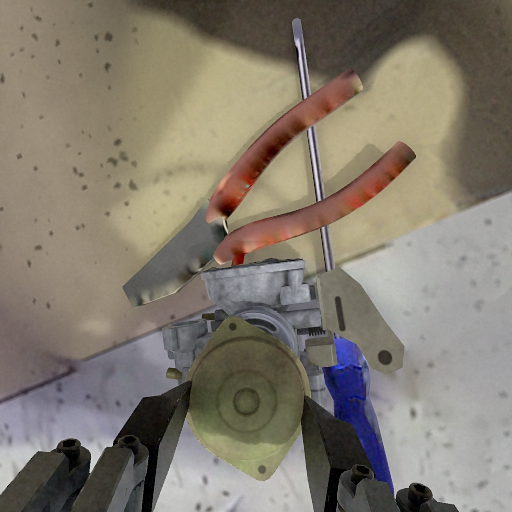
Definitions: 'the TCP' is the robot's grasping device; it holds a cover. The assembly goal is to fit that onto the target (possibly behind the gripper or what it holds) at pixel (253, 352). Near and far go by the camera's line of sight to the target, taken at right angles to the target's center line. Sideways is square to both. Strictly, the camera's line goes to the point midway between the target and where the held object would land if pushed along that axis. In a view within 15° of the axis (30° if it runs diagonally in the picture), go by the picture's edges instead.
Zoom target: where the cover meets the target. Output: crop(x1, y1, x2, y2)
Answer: crop(70, 262, 320, 512)
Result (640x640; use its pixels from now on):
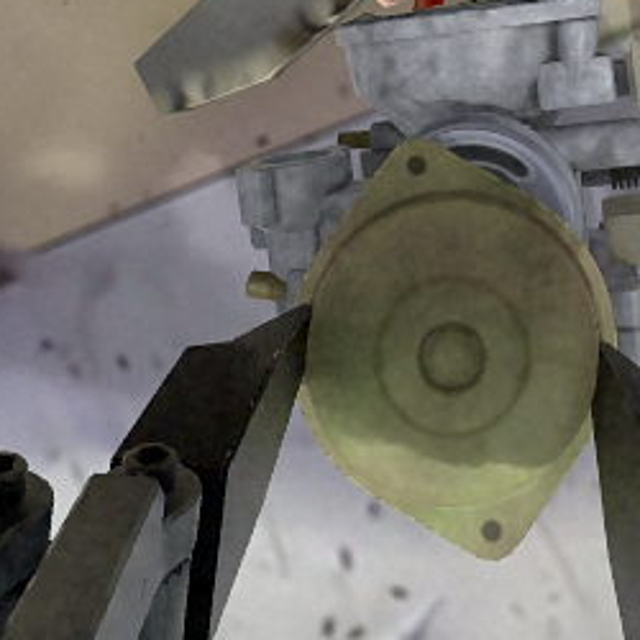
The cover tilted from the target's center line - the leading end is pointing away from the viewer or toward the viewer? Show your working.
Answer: If it were straight, the cover would be seen about 20° from end-on
It's seen about 11° from end-on
Its back end leans 20 - 11 = 9° toward the viewer, so its leading end points away from the viewer
Answer: Away
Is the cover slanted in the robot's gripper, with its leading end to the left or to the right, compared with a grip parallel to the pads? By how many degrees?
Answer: Right, 1°
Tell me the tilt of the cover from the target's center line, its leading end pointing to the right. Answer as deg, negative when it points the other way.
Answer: -3
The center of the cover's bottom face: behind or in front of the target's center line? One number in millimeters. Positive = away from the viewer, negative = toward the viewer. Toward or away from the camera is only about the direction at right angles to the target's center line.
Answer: 16.3
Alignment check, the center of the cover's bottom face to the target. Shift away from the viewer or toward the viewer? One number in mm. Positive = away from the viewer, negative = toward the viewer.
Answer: -16.3
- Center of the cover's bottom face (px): (453, 341)
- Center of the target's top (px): (470, 230)
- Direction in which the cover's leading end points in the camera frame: [-0.01, 0.16, 0.99]
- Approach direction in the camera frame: [0.11, 0.02, 0.99]
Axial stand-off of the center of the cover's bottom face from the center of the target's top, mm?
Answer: Unclear when looking along the axis: roughly 0 to 9 mm. A side view would help.
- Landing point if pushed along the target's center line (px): (457, 332)
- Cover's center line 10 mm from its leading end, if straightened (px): (444, 364)
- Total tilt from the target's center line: 10°
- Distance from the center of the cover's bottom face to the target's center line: 17.0 mm
